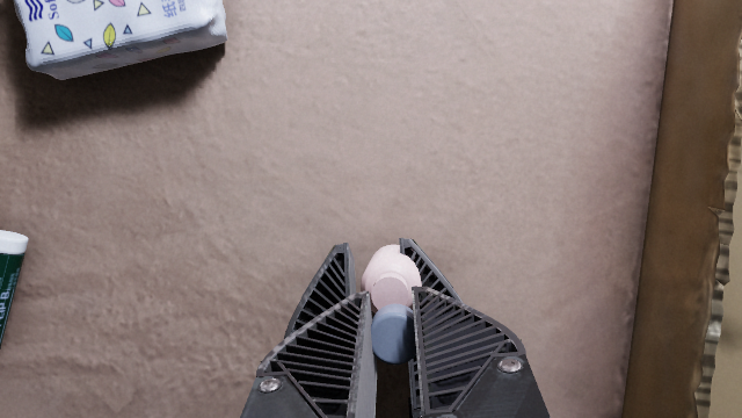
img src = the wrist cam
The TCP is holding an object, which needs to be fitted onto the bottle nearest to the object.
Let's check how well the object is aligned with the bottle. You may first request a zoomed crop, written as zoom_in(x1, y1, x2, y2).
zoom_in(330, 250, 480, 400)
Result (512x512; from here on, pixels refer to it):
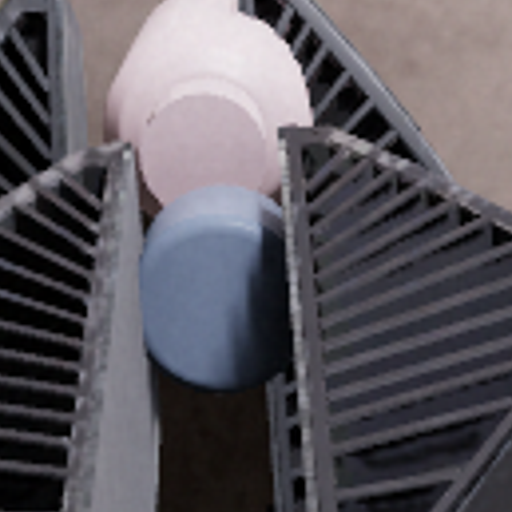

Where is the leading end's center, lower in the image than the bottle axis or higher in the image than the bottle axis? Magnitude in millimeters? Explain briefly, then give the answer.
Leading end at (223, 266), bottle at (203, 156)
Gap along the axis ≈ 1.0 mm
Pushed straight on, it lands at (223, 264)
Its miss has a component of 107.4 px toward the bottom of the picture
Scale that way ≈ 11.0 px/mm
Offset = 107.4 / 11.0 = 9.8 mm
Final answer: lower, 9.8 mm
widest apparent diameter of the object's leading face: 169 px
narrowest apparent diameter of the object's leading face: 165 px
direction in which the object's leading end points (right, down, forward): [0.07, -0.02, 1.00]
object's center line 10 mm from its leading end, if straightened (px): (221, 292)
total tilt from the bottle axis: 1°
